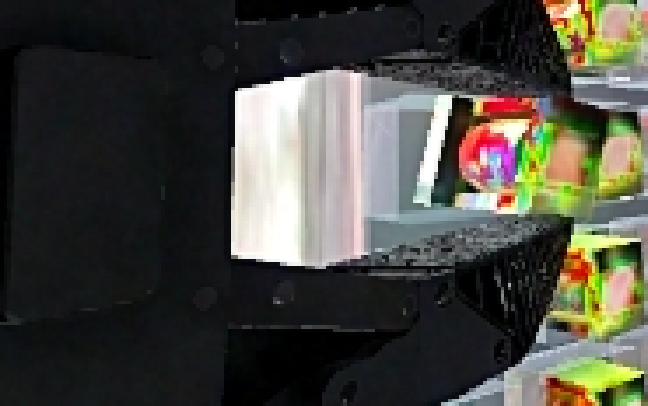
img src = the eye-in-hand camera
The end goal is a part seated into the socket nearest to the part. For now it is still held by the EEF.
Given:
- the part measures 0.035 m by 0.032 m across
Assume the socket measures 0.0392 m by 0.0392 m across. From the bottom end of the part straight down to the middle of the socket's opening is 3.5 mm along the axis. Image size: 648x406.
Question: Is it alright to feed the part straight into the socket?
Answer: No. Twist the part 12° counterclockwise, as seen from its tail end. Then slide it straight in.
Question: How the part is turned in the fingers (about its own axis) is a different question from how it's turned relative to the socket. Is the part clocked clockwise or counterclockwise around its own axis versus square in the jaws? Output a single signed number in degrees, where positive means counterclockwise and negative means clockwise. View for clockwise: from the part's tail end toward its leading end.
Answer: -12
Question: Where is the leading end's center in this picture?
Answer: [473, 158]
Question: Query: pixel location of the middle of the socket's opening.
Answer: [465, 157]
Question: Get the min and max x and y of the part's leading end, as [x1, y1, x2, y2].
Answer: [415, 108, 524, 204]
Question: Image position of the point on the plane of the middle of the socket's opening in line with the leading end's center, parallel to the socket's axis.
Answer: [468, 158]
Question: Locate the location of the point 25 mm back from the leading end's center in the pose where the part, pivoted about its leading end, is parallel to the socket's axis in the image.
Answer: [514, 157]
